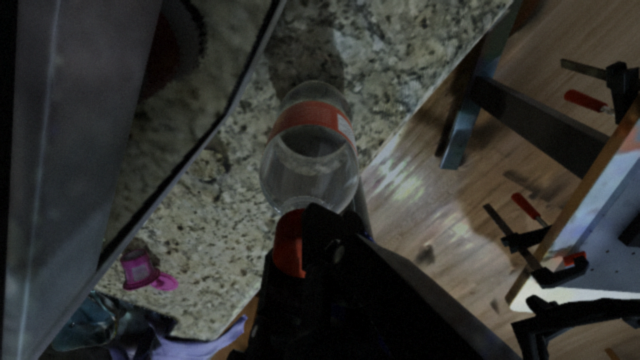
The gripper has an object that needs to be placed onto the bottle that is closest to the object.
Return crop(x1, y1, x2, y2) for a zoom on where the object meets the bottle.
crop(260, 160, 370, 270)
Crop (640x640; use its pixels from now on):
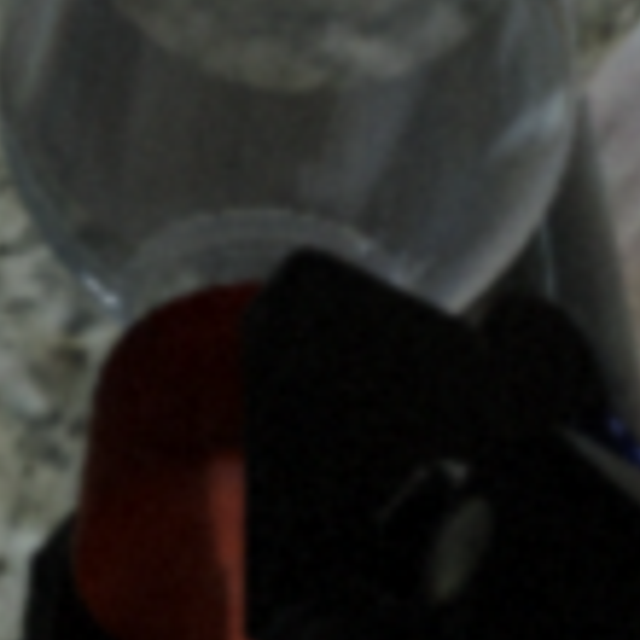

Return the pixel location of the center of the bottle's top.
(261, 358)

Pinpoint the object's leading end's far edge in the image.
(247, 526)

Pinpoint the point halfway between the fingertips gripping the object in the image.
(249, 420)

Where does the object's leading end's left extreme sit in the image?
(92, 398)

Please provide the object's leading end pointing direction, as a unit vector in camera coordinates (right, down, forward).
[-0.01, -0.55, 0.84]

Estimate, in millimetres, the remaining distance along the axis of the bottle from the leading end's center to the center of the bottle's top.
10 mm

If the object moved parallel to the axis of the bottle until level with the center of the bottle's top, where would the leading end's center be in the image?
(265, 342)

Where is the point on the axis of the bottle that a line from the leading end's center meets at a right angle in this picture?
(254, 426)

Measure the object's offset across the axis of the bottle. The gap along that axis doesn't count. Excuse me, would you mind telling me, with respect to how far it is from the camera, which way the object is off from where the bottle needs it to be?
Too near the camera

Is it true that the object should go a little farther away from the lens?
Yes

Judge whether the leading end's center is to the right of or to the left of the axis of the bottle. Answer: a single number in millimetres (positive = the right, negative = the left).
0

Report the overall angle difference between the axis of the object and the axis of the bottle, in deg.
2.2
